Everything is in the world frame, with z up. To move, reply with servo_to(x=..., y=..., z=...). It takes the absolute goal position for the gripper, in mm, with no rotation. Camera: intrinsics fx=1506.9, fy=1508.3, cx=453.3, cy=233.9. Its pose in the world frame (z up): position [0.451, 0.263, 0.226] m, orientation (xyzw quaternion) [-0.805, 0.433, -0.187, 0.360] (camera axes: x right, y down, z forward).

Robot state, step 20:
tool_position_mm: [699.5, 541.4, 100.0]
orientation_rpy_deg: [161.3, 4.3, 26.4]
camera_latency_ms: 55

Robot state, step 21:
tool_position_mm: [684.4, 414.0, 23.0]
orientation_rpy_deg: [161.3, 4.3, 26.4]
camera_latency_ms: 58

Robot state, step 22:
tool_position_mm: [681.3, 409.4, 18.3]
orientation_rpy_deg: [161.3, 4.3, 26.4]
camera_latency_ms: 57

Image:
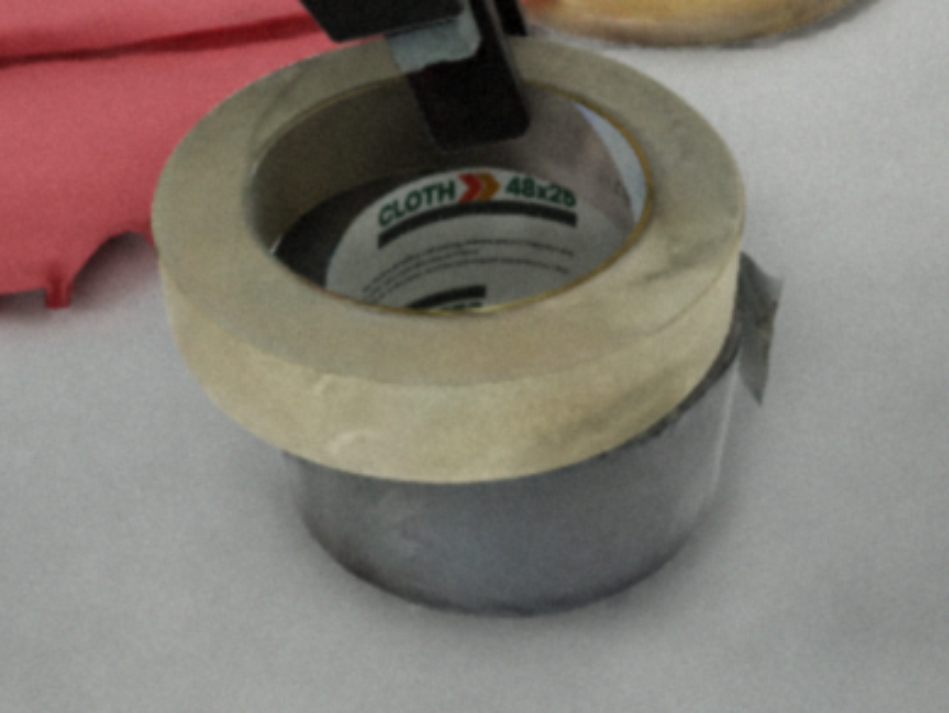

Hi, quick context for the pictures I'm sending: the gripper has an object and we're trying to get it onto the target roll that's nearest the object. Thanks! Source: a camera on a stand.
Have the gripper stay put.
servo_to(x=681.3, y=409.4, z=18.3)
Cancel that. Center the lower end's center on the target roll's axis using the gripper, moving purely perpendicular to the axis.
servo_to(x=691.4, y=402.9, z=18.3)
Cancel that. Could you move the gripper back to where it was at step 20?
servo_to(x=699.5, y=541.4, z=100.0)
